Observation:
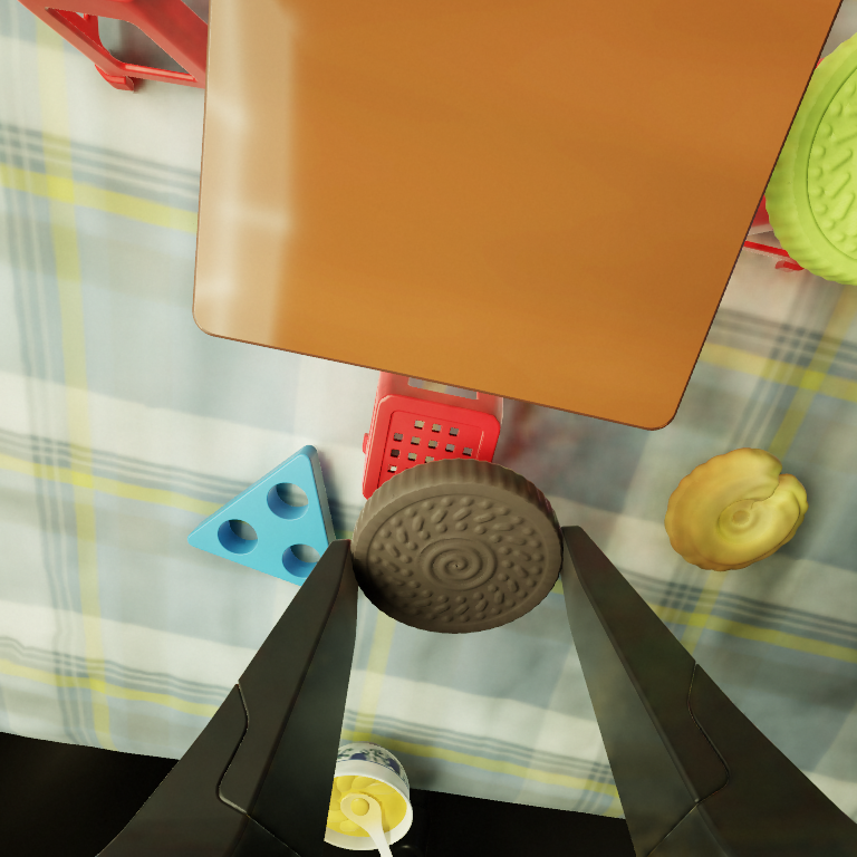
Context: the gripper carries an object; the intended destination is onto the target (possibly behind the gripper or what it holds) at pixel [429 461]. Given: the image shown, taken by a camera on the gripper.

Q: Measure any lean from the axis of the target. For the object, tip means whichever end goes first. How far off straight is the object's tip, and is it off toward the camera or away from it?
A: 11°, toward the camera
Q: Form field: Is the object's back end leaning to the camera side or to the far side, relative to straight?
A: The back end leans 11° to the far side.
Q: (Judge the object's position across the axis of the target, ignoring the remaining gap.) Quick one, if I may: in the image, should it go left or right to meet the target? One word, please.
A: left
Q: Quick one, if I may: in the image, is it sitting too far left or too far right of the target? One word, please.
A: right
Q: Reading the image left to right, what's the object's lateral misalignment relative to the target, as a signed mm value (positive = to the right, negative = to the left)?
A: +6.2 mm
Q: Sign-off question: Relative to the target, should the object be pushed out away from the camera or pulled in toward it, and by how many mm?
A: In toward the camera, 16.3 mm
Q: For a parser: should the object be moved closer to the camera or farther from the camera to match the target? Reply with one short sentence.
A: It should be moved closer to the camera.
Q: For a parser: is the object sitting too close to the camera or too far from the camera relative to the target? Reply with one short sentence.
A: It is too far from the camera.
